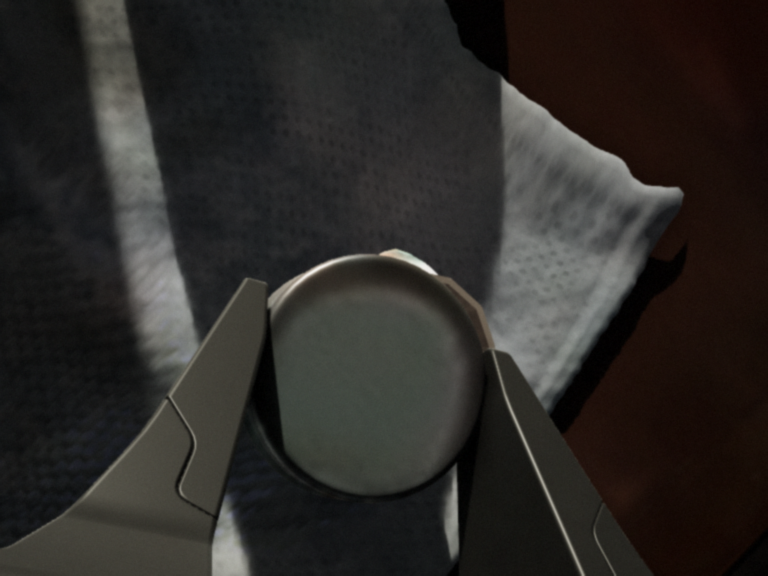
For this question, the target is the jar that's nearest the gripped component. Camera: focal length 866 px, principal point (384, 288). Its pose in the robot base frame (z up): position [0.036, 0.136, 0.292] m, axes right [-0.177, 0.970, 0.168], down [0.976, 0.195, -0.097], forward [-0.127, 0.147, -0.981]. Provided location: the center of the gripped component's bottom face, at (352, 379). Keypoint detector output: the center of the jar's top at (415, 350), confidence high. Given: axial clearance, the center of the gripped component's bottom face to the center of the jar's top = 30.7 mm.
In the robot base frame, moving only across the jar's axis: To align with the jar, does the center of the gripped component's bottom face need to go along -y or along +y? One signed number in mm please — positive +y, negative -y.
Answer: 17
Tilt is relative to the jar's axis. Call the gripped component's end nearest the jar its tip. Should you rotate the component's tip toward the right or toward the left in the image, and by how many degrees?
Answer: Toward the right, 11°
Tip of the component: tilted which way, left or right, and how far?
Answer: 11° to the left
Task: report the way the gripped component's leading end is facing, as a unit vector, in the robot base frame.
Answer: [0.09, -0.17, -0.98]
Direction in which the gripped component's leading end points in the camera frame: [-0.35, 0.15, 0.93]
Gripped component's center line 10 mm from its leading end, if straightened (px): (360, 379)
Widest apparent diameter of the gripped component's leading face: 235 px
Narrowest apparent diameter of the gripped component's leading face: 222 px
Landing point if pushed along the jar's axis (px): (333, 378)
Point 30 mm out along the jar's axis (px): (449, 346)
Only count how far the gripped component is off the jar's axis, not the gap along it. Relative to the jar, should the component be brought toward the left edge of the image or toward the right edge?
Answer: It should be brought toward the right edge.
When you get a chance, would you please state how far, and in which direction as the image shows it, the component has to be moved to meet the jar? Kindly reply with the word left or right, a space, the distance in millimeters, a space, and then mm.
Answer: right 18 mm
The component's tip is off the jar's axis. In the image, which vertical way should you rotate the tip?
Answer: Up
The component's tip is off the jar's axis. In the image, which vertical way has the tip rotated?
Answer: Down
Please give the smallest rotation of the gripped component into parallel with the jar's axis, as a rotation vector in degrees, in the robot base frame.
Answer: [10, 5, 0]
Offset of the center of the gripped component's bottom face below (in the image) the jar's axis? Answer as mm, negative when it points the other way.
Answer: 6
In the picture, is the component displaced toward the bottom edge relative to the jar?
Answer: Yes
